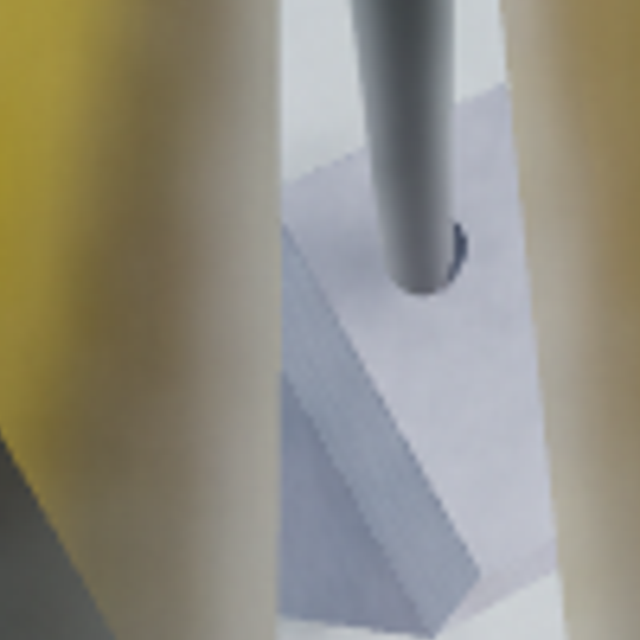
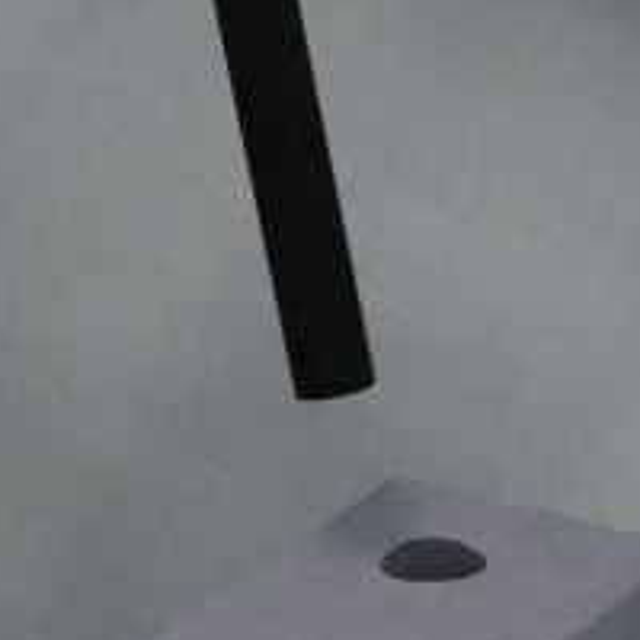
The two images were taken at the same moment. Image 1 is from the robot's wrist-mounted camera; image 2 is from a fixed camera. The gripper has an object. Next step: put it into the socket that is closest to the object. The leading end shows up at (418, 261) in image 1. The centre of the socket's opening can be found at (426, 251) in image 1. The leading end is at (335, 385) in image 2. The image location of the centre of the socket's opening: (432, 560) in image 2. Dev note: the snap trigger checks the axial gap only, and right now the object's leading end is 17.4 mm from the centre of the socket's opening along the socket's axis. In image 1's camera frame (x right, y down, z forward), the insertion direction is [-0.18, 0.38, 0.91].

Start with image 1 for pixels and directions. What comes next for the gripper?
Tilt the object's back end 6 deg to the right and 9 deg away from the viewer, pivoting on its leading end. Shift the object 8.2 mm away from the viewer. Then slide it straight in.
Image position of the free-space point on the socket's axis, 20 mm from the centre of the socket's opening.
(454, 184)
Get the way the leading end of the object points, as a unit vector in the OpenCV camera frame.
[-0.03, 0.28, 0.96]
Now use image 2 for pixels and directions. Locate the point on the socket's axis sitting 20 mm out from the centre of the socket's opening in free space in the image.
(428, 353)
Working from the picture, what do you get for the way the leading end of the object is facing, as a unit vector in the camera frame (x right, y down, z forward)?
[0.19, 0.92, 0.34]
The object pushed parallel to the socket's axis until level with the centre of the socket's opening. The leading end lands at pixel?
(339, 565)
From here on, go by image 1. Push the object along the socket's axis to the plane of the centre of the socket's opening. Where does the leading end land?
(396, 315)
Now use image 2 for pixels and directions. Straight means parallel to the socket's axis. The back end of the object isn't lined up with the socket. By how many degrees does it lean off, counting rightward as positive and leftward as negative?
-10°
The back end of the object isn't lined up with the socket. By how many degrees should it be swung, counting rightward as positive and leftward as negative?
+10°
